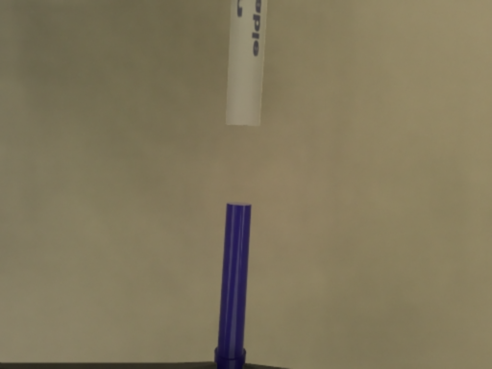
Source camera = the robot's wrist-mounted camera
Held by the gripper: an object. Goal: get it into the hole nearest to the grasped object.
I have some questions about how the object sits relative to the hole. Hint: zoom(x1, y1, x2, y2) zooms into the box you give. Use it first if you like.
zoom(110, 100, 370, 360)
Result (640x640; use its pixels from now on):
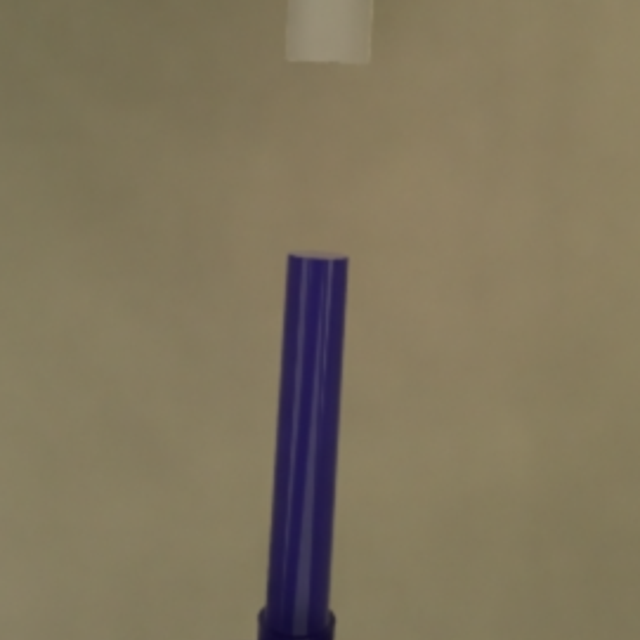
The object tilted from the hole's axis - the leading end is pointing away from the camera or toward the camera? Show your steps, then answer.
If it were straight, the object would be seen about 102° from end-on
It's seen about 97° from end-on
Its rear end leans 102 - 97 = 5° toward the camera, so its leading end points away from the camera
Final answer: away
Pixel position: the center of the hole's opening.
(327,62)
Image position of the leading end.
(318,254)
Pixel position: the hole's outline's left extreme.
(292,60)
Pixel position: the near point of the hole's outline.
(327,61)
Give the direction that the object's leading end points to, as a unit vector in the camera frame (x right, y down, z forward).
[0.06, -1.00, -0.06]
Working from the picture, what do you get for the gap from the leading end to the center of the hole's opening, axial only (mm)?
18.5 mm
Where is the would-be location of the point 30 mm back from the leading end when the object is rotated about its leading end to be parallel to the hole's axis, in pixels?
(302,541)
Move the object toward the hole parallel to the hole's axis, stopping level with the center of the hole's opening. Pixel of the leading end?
(328,61)
